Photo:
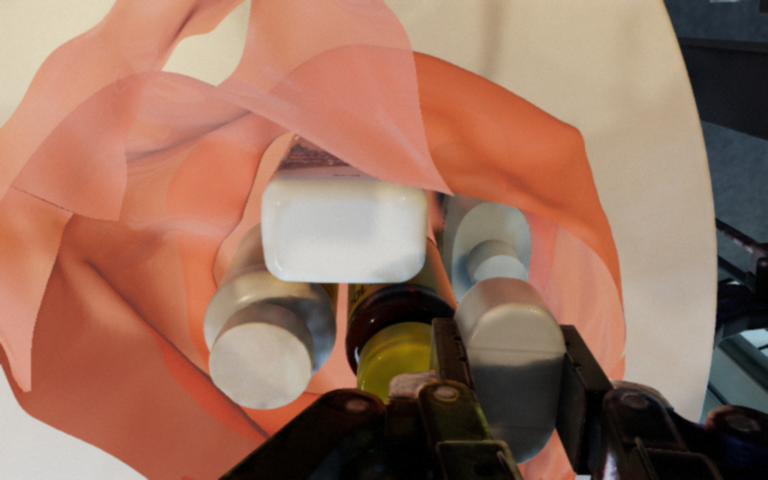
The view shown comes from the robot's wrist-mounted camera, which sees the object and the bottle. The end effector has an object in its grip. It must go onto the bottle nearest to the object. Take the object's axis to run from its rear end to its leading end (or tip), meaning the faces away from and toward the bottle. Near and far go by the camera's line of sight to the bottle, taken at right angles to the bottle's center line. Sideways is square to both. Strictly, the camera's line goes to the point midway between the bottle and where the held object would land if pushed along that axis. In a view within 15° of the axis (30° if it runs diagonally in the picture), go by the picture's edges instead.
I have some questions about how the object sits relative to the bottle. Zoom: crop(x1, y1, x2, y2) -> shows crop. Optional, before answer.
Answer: crop(370, 230, 620, 480)
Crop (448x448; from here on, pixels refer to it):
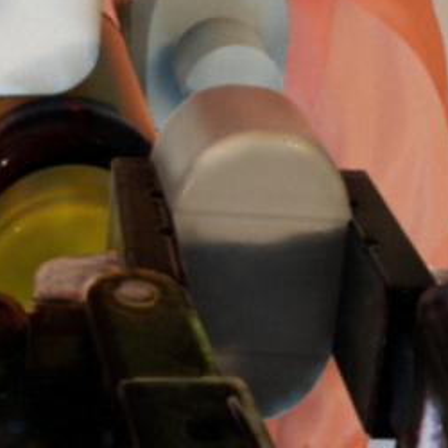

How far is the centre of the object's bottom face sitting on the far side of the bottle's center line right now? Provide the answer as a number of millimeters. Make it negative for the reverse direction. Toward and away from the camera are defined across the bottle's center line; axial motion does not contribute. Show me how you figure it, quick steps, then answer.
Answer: Leading end at [227, 220], bottle at [233, 89]
Gap along the axis ≈ 34.3 mm
Pushed straight on, it lands at [189, 120]
Its miss has a component of 11.0 px to the far side
Scale that way ≈ 4.74 px/mm
Offset = 11.0 / 4.74 = 2.3 mm
Final answer: 2.3

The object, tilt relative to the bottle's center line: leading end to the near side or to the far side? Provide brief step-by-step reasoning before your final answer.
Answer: Leading end at [227, 220]
20 mm back along its center line: [251, 283]
If it were straight, that would be at [257, 297]
The difference has a component of 14.7 px to the near side
At about 5.86 px/mm, that's 14.7 / 5.86 = 2.5 mm
Its rear end leans asin(2.5 / 20) = 7° that way, so its leading end points to the far side
Final answer: far side
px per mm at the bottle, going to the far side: 4.8
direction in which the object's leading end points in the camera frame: [0.02, -0.26, 0.96]
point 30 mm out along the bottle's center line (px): [273, 171]
